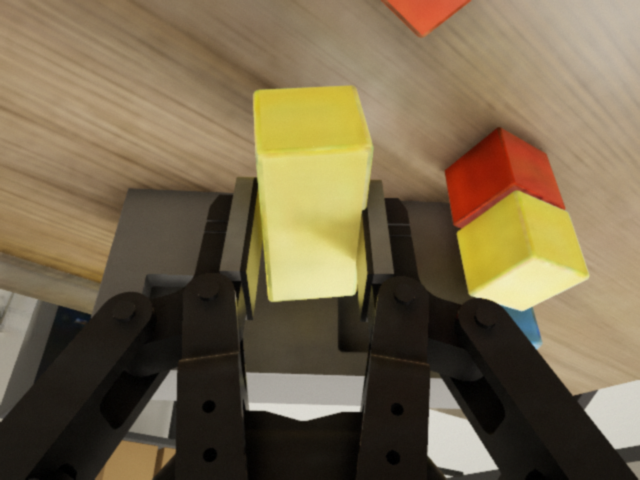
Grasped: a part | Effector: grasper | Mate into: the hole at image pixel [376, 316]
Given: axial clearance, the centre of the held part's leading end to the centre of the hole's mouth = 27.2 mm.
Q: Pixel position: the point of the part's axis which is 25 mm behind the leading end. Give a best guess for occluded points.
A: (309, 215)

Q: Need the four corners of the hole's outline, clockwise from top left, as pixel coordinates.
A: (337, 281), (411, 283), (419, 354), (338, 351)

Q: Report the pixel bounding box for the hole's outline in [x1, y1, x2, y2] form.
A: [337, 281, 419, 354]

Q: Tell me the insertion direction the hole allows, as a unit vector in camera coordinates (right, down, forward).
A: [-0.06, 0.56, 0.83]

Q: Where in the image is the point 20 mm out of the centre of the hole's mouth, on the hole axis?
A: (385, 291)

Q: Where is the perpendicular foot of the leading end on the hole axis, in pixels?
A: (388, 281)

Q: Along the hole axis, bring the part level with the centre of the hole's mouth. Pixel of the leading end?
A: (305, 302)

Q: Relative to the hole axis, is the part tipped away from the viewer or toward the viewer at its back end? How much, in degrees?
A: 8 degrees away

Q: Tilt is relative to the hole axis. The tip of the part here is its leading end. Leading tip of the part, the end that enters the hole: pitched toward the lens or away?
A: Toward the lens

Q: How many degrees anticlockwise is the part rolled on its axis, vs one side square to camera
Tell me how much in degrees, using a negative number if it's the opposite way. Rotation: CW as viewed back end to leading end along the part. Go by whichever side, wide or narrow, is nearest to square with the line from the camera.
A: 6

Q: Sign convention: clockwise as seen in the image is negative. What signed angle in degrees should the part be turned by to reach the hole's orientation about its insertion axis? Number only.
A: -7

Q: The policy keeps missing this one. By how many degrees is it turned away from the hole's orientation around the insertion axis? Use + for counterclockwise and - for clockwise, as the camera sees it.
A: 7°

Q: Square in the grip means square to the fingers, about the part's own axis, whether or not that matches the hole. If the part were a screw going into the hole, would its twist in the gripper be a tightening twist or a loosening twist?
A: It would be a loosening twist of 7 degrees.

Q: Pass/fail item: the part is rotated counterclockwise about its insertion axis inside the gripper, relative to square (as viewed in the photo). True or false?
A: True

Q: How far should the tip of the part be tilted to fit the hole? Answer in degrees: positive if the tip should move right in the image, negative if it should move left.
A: -4°

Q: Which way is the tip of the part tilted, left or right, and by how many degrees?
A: Right, 4 degrees
